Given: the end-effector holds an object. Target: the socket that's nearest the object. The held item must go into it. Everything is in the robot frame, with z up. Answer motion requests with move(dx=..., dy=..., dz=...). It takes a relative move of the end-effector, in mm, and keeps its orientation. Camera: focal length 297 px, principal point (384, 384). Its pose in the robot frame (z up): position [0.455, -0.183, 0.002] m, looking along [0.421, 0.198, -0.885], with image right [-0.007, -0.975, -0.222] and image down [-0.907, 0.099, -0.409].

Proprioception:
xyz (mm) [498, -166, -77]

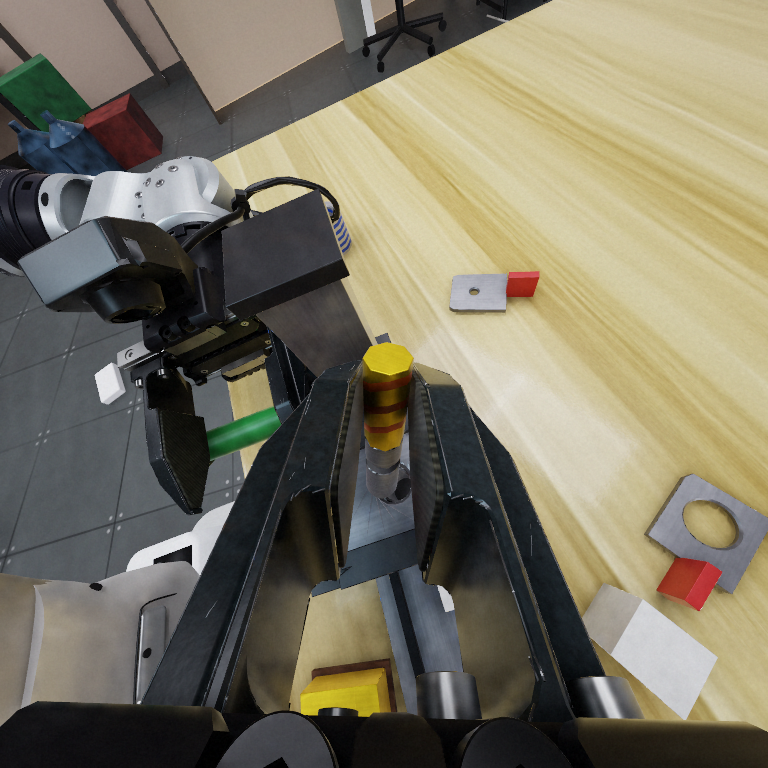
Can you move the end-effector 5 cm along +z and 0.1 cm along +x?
move(dx=1, dy=0, dz=50)
